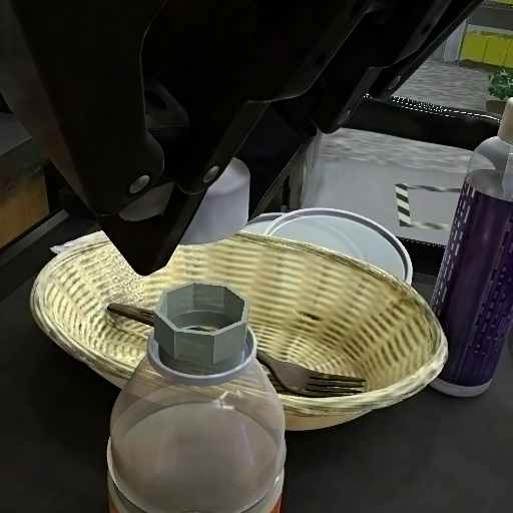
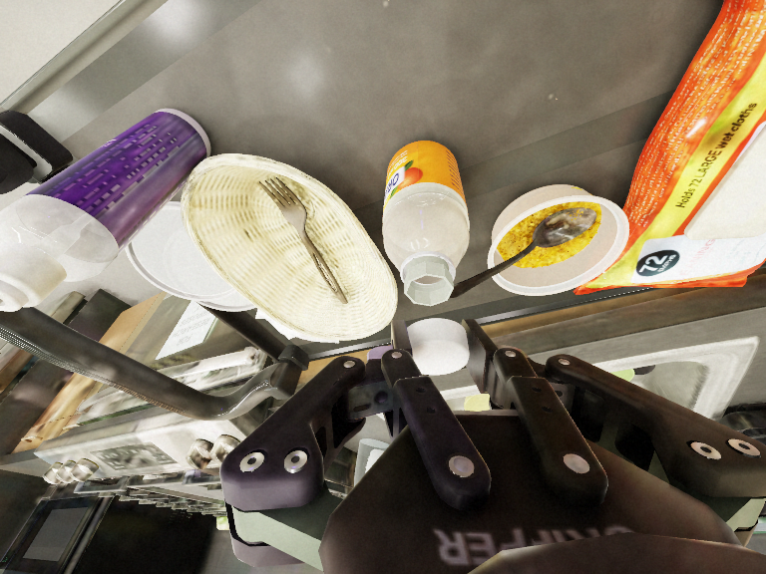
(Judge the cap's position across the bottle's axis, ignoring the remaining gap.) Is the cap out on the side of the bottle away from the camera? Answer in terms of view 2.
Yes
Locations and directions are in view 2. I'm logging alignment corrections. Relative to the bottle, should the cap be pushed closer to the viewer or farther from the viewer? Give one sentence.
It should be pushed closer to the viewer.
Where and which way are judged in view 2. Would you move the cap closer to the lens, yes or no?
Yes
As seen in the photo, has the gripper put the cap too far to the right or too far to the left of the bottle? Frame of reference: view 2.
It has put it too far to the right.
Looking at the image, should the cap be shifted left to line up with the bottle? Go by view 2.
Yes
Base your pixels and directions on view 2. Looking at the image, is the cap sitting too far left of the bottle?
No
